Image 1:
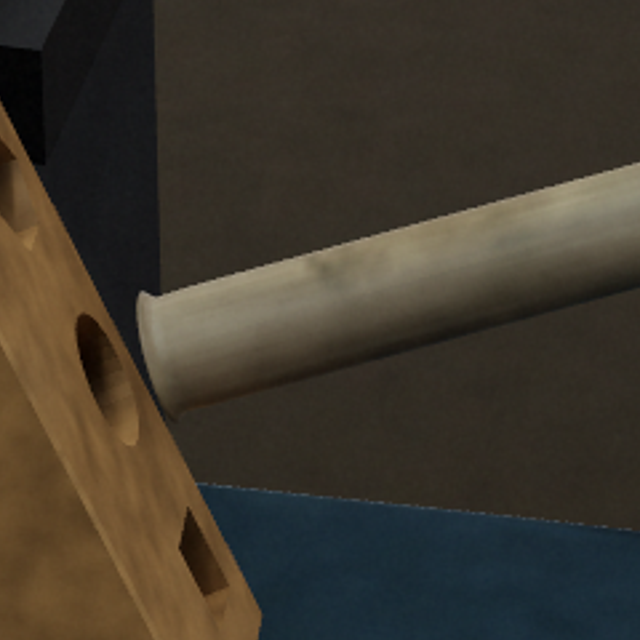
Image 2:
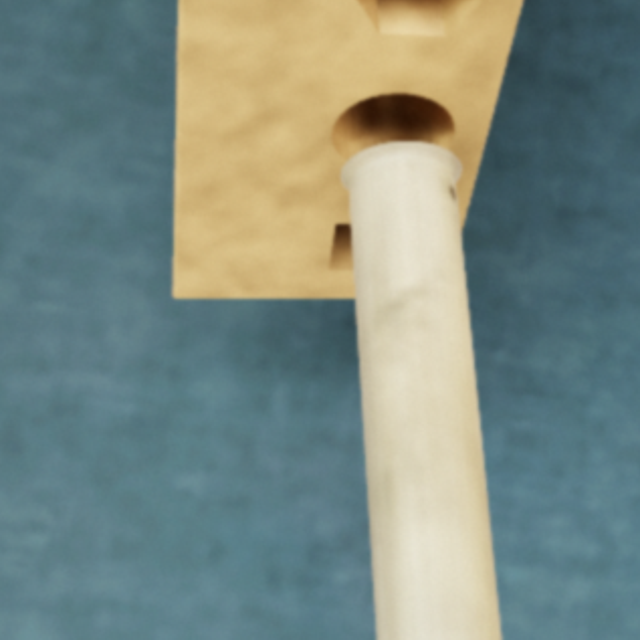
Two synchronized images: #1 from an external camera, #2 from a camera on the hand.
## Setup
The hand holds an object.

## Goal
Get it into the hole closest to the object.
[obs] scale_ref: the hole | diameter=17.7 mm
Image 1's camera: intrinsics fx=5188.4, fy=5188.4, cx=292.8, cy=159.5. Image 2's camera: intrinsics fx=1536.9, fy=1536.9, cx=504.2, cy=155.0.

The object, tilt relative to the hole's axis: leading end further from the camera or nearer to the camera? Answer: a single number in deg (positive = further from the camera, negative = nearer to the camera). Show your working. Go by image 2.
Leading end at (401, 173)
50 mm back along its center line: (428, 517)
If it were straight, that would be at (432, 498)
The difference has a component of 21.0 px further from the camera
At about 3.56 px/mm, that's 21.0 / 3.56 = 5.9 mm
Its tail end leans asin(5.9 / 50) = 7° that way, so its leading end points nearer to the camera
Answer: -7
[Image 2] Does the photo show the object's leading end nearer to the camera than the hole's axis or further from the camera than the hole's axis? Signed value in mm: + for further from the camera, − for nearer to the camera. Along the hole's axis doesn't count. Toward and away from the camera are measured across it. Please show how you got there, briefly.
Image 2: leading end at (401, 173), hole at (393, 133)
Image 1: leading end at (159, 357), hole at (107, 379)
Let g be the gap along the axis, d the offset away from image 2's camera, and s the offset to the right in image 2
s ≈ 0.6 mm
In image 2 it looks 5.7 mm out along the axis: 0.78 g + 0.63 d = 5.7
In image 1 it looks -0.1 mm across the axis (down is positive): 0.86 d - 0.51 s = -0.1
Solving: g = 7.1 mm, d = 0.2 mm
Answer: 0.2
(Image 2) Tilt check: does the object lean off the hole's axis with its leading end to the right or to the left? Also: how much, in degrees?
right, 1°
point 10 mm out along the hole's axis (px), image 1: (179, 350)
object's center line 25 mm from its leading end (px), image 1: (350, 306)
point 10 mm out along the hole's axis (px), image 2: (398, 188)
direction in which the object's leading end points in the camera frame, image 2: [-0.10, -0.85, 0.52]
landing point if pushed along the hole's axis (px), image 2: (397, 134)
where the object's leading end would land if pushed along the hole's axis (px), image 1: (108, 378)
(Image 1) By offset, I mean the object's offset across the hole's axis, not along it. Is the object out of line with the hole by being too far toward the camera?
No
